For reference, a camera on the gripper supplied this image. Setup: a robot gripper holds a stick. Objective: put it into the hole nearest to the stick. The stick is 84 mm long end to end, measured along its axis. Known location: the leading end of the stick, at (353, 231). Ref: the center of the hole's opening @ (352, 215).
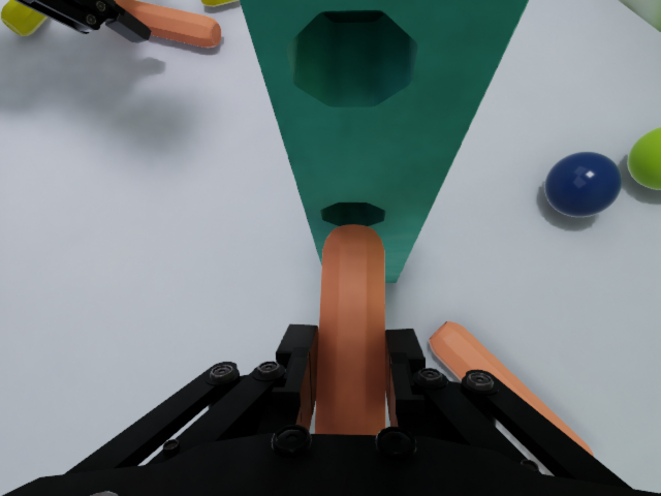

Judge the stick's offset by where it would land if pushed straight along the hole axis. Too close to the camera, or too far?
Too far.
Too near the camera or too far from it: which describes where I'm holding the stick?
Too far from it.
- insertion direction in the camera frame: [0.04, -0.95, 0.31]
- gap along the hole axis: 4 mm
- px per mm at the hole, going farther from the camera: 1.2
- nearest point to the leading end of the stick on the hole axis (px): (352, 228)
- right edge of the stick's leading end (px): (378, 232)
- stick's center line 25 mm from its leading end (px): (352, 311)
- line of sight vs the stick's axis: 70.0°
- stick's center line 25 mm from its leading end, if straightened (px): (352, 311)
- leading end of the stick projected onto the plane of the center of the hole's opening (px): (354, 218)
